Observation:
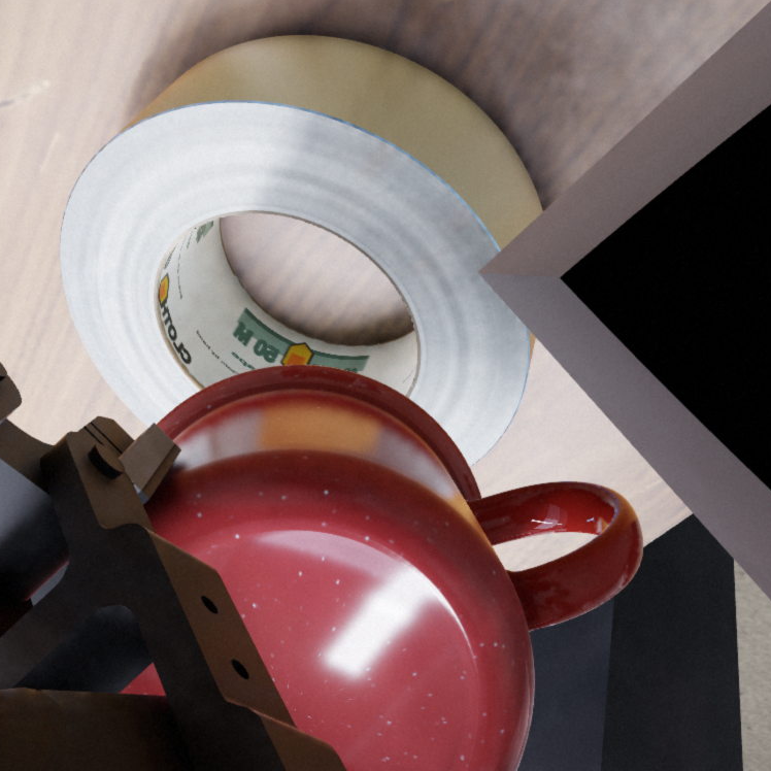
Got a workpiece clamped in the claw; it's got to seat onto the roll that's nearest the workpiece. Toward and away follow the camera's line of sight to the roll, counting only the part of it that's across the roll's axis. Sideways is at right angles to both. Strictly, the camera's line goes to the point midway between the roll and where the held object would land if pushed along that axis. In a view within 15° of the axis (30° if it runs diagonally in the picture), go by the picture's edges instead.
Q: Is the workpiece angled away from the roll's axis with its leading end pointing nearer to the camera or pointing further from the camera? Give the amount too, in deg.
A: 37 degrees further
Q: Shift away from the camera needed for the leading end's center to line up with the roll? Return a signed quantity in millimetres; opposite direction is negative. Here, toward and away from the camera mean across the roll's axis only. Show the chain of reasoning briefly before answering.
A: Leading end at x=299, y=553, roll at x=281, y=335
Gap along the axis ≈ 65.8 mm
Pushed straight on, it lands at x=370, y=383
Its miss has a component of 5.1 px further from the camera
Scale that way ≈ 2.57 px/mm
Offset = 5.1 / 2.57 = 2.0 mm
Final answer: -2.0
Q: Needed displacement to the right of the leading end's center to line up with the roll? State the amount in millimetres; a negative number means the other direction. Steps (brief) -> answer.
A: Leading end at x=299, y=553, roll at x=281, y=335
Gap along the axis ≈ 65.8 mm
Pushed straight on, it lands at x=370, y=383
Its miss has a component of 101.1 px to the right
Scale that way ≈ 3.45 px/mm
Offset = 101.1 / 3.45 = 29.3 mm
Final answer: -29.3
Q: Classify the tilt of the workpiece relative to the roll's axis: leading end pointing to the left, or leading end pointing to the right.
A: left
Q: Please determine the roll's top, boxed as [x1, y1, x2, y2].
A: [57, 104, 518, 503]
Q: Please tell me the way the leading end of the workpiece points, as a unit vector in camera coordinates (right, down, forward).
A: [-0.07, -0.12, 0.99]
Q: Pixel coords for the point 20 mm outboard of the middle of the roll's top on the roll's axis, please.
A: x=257, y=377
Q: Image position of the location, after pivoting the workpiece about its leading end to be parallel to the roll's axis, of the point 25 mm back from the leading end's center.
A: x=263, y=639
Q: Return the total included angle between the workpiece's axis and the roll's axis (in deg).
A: 37
